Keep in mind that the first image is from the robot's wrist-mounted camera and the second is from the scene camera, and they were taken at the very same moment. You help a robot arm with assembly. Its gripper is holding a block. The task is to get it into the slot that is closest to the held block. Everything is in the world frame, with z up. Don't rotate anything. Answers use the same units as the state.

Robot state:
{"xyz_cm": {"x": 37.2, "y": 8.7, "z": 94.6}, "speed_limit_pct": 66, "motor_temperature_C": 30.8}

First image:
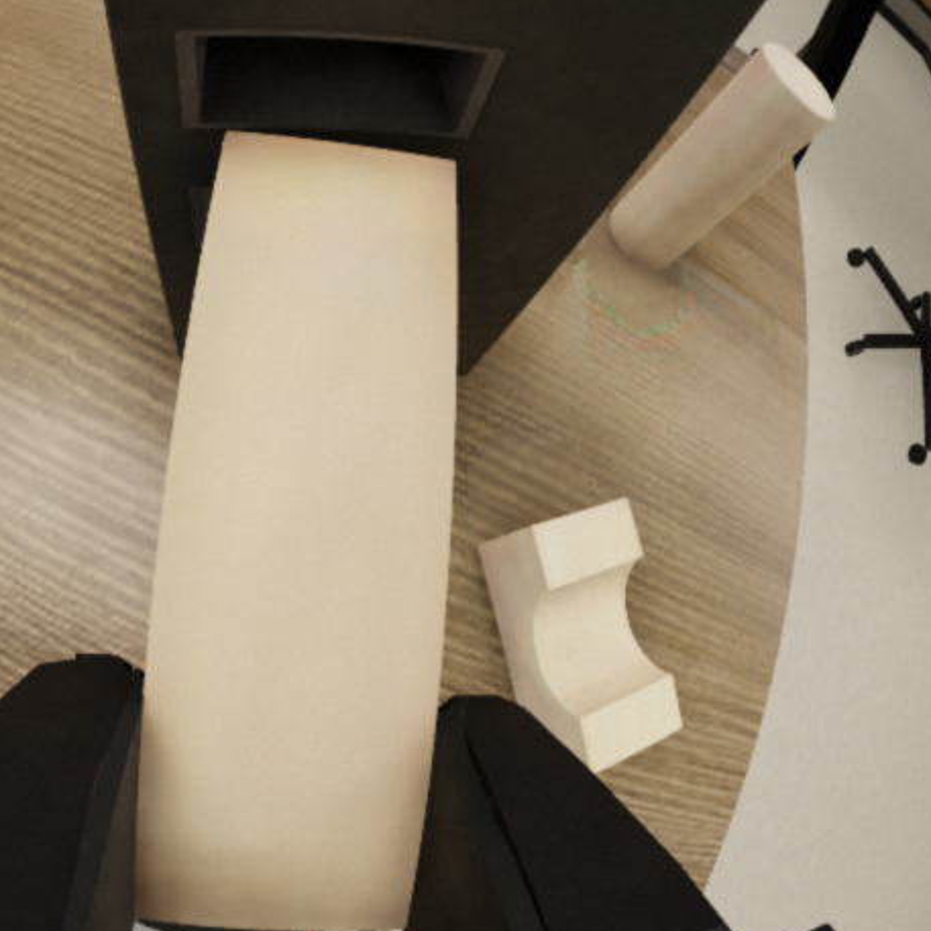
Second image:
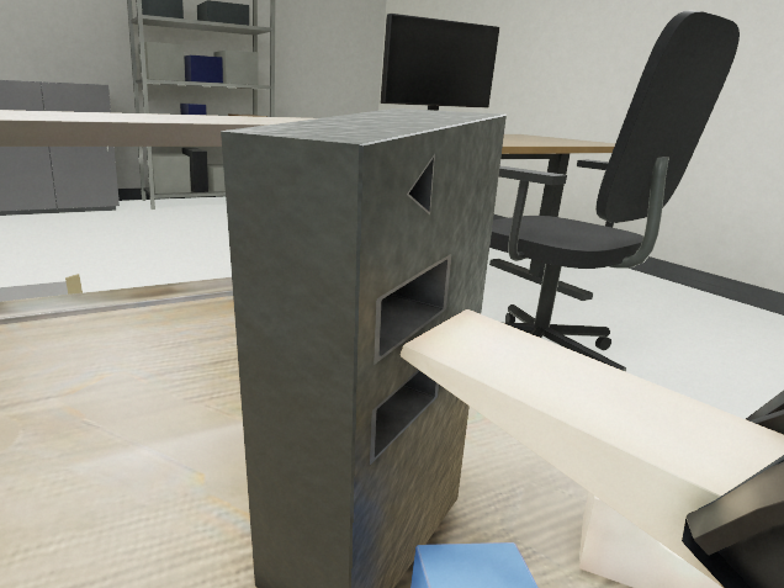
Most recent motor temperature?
30.8 C
